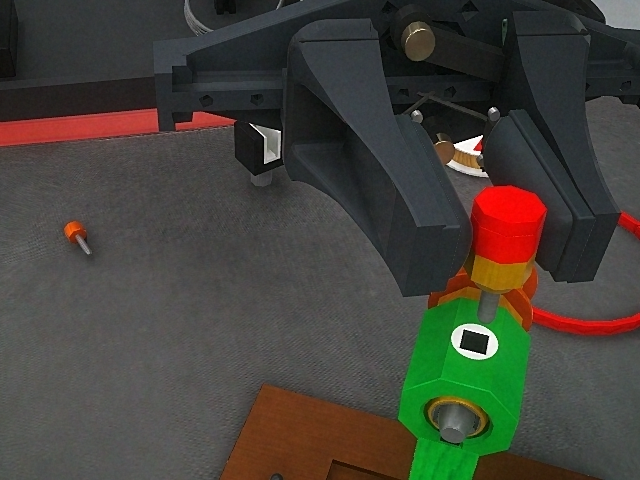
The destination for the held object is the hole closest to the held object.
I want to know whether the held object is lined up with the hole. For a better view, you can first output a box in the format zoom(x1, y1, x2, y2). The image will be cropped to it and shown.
zoom(400, 230, 570, 400)
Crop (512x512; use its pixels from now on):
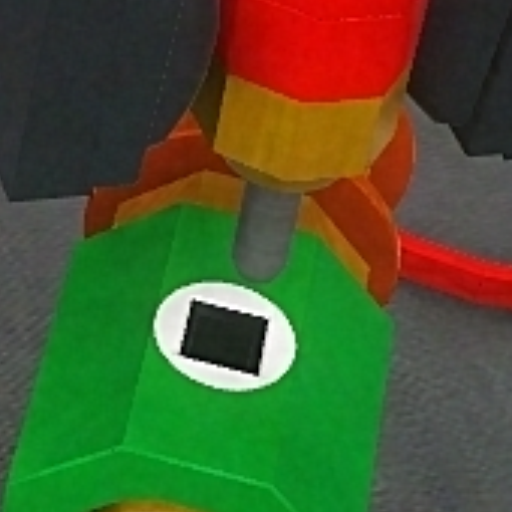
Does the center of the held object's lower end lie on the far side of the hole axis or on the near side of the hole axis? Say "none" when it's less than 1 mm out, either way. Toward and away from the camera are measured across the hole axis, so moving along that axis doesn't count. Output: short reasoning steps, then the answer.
Bottom at [255, 273], hole at [224, 335]
Gap along the axis ≈ 11.9 mm
Pushed straight in, it lands at [231, 359]
Its miss has a component of 21.6 px to the near side
Scale that way ≈ 8.09 px/mm
Offset = 21.6 / 8.09 = 2.7 mm
=> Near side
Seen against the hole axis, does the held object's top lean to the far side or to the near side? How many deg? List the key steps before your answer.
If it were straight, the held object would be seen about 44° from end-on
It's seen about 51° from end-on
Its top leans 51 - 44 = 7° to the far side, so its bottom points to the near side
=> Far side, 7°
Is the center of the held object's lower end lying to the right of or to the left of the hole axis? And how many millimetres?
Right, 1.1 mm
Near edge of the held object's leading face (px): [251, 289]
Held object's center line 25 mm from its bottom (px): [306, 42]
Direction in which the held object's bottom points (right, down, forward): [-0.05, 0.82, 0.58]
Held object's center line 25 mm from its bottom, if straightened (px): [314, 66]
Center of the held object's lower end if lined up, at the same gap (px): [248, 248]
